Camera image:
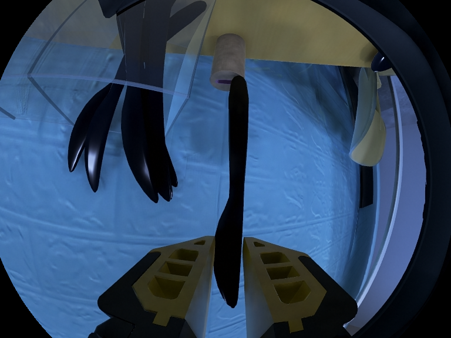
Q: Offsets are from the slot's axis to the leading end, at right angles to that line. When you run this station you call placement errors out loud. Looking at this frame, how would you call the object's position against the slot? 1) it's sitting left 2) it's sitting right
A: 2
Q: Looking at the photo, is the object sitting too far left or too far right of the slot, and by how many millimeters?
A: Too far right, 9 mm
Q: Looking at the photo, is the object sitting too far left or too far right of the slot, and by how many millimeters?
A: Too far right, 9 mm
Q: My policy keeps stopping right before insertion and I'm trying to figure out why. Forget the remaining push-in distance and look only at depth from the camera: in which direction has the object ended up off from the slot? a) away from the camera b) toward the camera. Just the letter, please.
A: b
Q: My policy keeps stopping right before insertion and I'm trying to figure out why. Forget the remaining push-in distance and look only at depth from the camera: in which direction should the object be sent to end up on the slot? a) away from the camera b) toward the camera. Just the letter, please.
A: a
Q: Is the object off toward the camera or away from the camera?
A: toward the camera
